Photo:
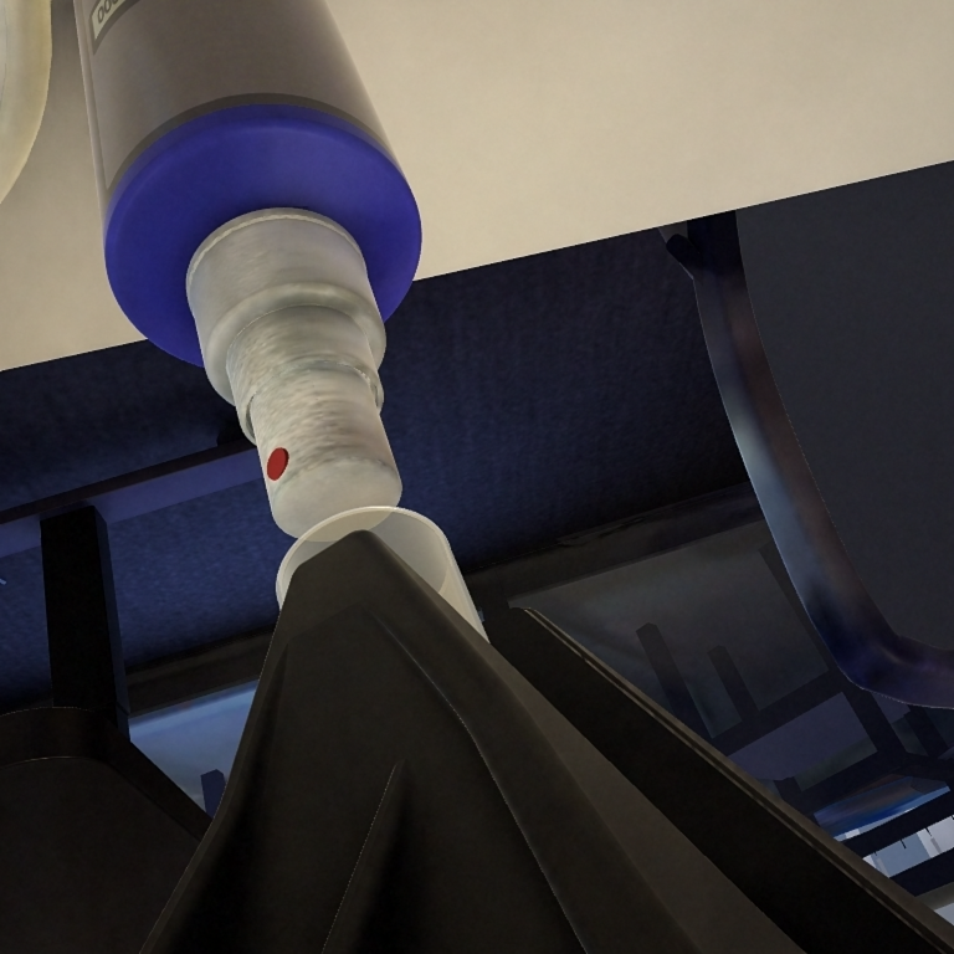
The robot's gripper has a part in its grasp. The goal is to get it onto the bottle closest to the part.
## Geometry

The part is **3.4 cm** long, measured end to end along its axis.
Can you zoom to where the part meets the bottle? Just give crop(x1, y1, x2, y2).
crop(150, 400, 490, 740)
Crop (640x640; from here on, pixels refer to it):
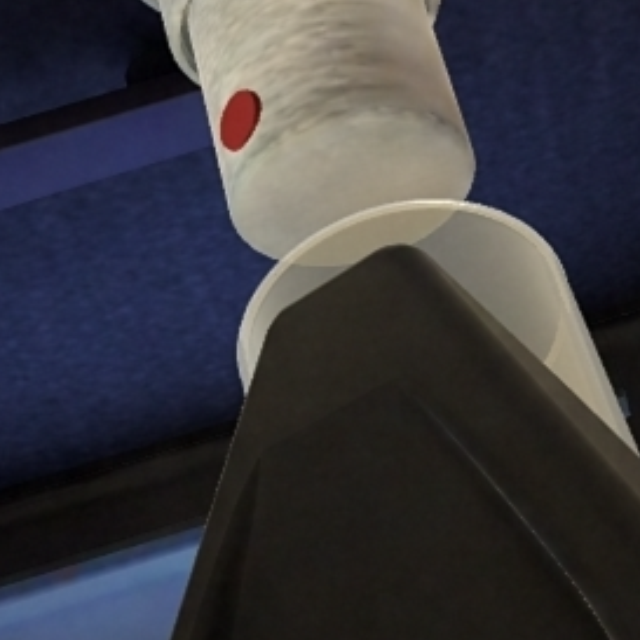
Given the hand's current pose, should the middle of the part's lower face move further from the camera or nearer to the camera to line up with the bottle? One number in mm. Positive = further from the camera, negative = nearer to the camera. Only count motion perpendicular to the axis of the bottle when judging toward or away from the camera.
-0.4
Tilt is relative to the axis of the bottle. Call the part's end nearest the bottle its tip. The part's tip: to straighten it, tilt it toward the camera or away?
Toward, by 17°.
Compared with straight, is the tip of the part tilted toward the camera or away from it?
The tip is tilted 17° away from the camera.
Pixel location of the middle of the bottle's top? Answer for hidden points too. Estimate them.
[357, 198]
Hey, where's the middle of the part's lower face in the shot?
[407, 333]
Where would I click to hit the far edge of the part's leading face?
[440, 446]
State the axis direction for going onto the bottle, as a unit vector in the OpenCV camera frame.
[-0.31, -0.76, 0.57]
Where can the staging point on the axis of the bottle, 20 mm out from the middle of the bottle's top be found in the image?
[428, 444]
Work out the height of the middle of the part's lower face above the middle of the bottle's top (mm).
11.5 mm
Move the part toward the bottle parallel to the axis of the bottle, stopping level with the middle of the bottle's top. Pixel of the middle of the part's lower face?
[368, 198]
